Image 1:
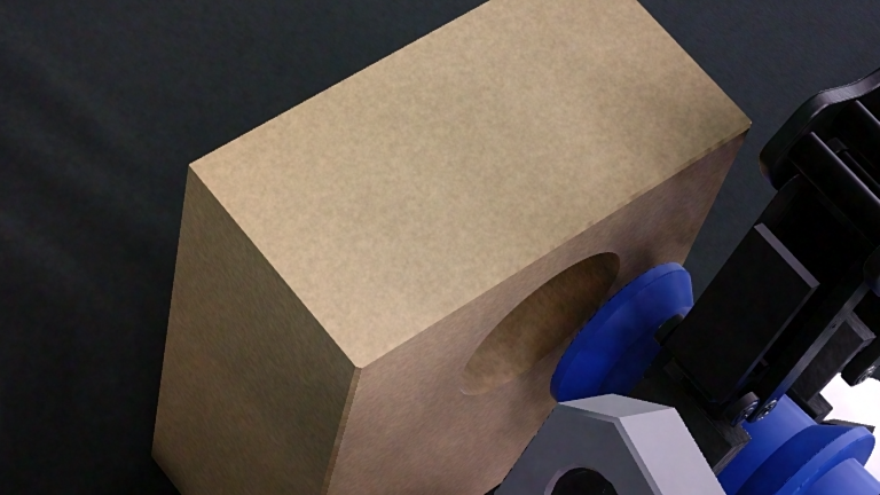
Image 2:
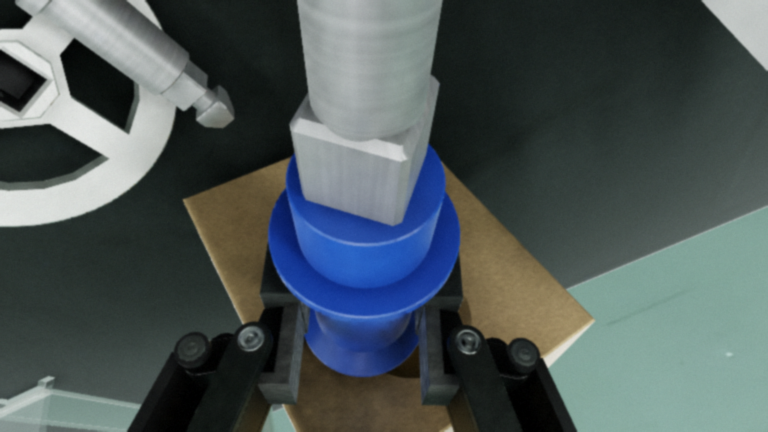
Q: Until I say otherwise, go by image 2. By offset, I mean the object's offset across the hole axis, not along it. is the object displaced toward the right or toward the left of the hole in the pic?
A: toward the left
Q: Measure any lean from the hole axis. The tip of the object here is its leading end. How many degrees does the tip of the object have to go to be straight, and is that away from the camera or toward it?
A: 5°, toward the camera
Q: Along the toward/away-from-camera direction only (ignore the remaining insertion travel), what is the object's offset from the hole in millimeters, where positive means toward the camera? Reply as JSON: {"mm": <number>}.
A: {"mm": 4.9}
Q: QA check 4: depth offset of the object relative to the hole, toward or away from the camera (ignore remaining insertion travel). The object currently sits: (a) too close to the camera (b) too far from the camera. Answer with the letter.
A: a
